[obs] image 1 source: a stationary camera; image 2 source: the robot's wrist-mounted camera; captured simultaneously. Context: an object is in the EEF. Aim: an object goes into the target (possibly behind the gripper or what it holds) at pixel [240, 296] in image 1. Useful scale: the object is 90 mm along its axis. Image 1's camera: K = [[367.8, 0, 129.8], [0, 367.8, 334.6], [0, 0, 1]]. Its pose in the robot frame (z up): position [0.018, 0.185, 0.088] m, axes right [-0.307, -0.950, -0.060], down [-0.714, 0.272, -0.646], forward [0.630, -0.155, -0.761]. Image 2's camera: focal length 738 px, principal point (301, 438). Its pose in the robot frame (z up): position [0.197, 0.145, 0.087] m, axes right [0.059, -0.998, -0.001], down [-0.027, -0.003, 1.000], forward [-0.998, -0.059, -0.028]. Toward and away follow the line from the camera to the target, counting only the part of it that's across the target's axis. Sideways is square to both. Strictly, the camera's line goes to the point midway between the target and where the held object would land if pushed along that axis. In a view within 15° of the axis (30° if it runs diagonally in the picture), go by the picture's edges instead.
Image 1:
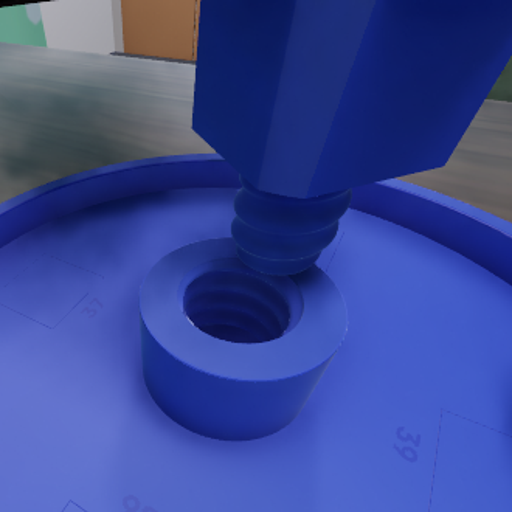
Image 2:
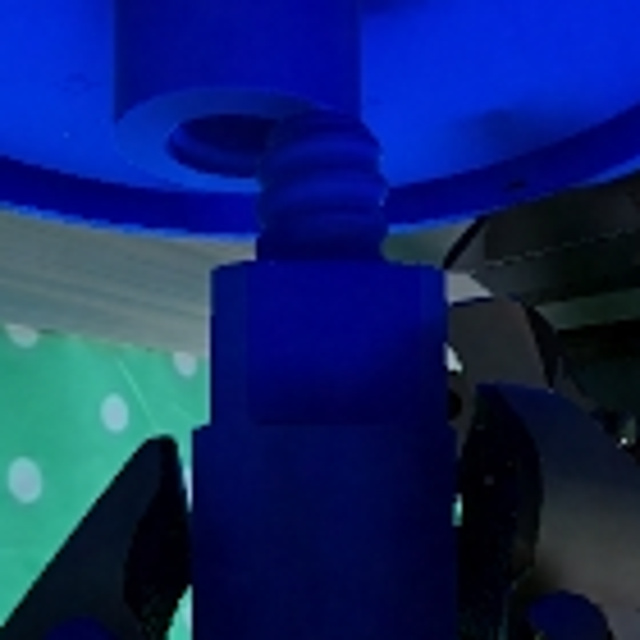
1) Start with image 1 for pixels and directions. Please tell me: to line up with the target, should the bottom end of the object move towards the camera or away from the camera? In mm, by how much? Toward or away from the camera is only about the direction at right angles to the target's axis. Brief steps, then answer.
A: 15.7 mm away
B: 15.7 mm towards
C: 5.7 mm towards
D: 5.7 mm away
Image 1: leading end at (273, 254), target at (240, 296)
Image 2: leading end at (320, 132), target at (240, 149)
Let g be the gap along the axis, d the offset away from image 1's camera, and s the offset to the right in image 1
s ≈ 4.6 mm
In image 1 it looks 11.1 mm out along the axis: 0.73 g + 0.68 d - 0.03 s = 11.1
In image 2 it looks -3.1 mm out along the axis: 0.92 g - 0.31 d + 0.24 s = -3.1
Solving: g = 0.7 mm, d = 15.7 mm
Answer: B
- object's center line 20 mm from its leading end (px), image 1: (299, 171)
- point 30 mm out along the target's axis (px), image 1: (273, 155)
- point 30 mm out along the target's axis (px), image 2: (239, 317)
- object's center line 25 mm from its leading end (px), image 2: (321, 282)
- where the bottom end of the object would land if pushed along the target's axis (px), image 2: (320, 128)
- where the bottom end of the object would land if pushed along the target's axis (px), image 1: (272, 256)

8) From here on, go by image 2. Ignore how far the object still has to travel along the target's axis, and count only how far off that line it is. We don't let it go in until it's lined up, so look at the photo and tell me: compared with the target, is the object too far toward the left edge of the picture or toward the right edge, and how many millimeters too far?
Toward the right edge, 13.8 mm
